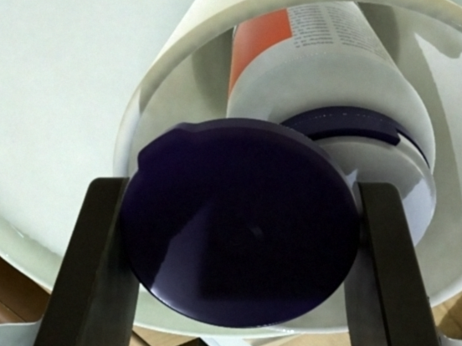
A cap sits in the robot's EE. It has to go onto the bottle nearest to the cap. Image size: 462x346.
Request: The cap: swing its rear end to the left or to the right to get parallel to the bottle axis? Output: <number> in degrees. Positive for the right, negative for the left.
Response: -0.4

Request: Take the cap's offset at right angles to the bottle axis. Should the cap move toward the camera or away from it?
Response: away

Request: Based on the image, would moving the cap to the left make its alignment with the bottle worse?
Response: Yes

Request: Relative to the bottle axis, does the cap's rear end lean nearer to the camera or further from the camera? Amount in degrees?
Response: Nearer, 6.8 degrees

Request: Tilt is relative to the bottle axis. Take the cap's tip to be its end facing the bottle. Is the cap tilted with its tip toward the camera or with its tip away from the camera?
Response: It's tilted 6.8° with its tip away from the camera.
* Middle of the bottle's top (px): (339,218)
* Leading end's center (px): (235,221)
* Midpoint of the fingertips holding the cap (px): (239,208)
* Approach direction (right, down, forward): [0.07, -0.53, 0.84]
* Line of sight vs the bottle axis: 41.1 degrees
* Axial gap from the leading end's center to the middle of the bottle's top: 13 mm
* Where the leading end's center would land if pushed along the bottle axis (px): (237,176)
